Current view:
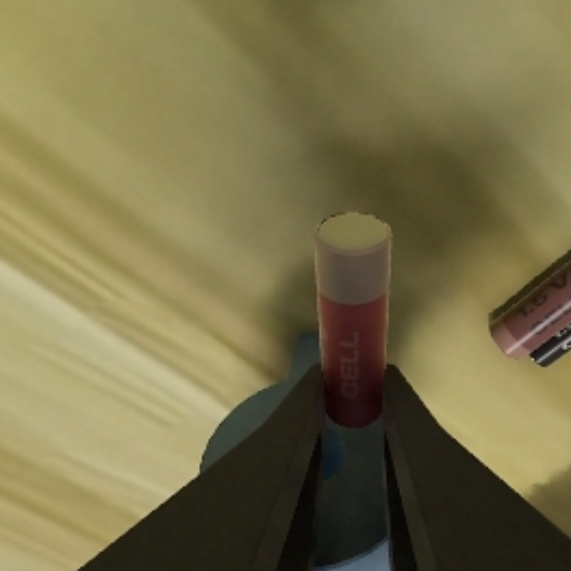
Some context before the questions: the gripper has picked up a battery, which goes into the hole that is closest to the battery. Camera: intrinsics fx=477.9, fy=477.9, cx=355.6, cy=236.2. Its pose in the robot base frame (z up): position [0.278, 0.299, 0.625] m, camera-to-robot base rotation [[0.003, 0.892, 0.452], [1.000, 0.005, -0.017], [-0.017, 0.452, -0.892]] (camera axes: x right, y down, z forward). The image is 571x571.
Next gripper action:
Swing the battery's rear end 6° to the far side, pivoting on its leading end. Shift the battery 10.5 mm left and 1.5 mm to the near side. Then guide it straight in.
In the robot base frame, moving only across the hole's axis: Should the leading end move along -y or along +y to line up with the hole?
-y
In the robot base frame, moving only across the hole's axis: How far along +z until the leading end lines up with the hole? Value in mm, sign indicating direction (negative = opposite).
2.4
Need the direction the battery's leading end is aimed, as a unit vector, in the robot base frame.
[0.99, 0.00, -0.11]
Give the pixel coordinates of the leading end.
[353, 406]
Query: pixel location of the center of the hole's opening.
[312, 452]
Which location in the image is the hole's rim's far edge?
[312, 425]
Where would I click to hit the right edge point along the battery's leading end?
[382, 404]
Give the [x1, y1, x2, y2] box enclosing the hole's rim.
[278, 425, 346, 483]
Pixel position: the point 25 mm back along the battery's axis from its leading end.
[353, 331]
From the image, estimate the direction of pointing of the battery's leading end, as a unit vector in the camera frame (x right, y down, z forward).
[0.00, 0.84, 0.54]
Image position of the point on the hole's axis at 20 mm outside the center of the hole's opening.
[308, 393]
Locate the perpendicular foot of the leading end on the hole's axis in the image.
[309, 413]
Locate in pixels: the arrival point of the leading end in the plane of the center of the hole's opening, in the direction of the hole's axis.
[354, 445]
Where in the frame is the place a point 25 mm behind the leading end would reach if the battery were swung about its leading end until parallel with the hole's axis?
[353, 322]
